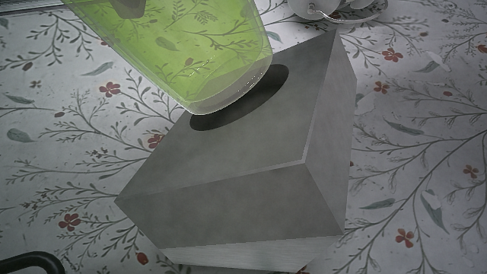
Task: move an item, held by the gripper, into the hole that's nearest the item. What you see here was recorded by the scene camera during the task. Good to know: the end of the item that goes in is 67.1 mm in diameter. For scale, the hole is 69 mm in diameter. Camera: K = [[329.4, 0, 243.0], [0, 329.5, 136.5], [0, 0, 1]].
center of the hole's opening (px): (237, 95)
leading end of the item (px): (229, 80)
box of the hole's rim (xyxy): [189, 64, 288, 130]
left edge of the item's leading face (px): (189, 109)
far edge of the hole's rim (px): (229, 81)
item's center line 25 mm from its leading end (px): (204, 46)
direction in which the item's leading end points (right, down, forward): [0.54, 0.67, 0.51]
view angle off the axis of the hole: 71°
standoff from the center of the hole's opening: 10.7 mm
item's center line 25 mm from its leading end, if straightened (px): (207, 43)
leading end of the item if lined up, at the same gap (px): (228, 80)
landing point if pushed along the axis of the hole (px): (238, 94)
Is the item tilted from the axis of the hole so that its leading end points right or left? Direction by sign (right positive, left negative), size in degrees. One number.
5
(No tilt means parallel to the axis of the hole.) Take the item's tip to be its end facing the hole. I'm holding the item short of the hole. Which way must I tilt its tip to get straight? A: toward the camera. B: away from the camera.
A
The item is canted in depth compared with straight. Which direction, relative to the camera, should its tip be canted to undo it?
Toward the camera
